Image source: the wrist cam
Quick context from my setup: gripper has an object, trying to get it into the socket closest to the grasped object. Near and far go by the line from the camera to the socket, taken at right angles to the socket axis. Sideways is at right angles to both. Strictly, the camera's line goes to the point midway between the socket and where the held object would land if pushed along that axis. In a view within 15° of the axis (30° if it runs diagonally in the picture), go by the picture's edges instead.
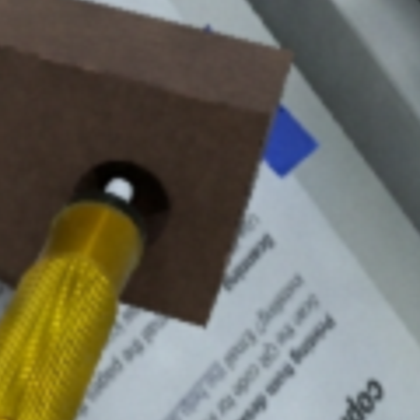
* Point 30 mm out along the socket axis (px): (89, 262)
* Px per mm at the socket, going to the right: 4.4
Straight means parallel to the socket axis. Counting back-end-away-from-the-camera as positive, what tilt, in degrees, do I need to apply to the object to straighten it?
-6 degrees
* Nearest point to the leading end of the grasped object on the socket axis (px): (110, 224)
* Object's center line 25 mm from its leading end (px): (92, 247)
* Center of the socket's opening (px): (120, 208)
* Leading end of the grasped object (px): (119, 189)
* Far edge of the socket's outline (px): (97, 247)
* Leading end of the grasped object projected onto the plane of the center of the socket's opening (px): (129, 173)
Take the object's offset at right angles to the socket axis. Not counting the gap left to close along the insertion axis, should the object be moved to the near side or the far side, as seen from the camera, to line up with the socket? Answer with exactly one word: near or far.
far
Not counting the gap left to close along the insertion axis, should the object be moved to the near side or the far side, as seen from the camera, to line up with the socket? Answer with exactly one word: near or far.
far
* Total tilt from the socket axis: 7°
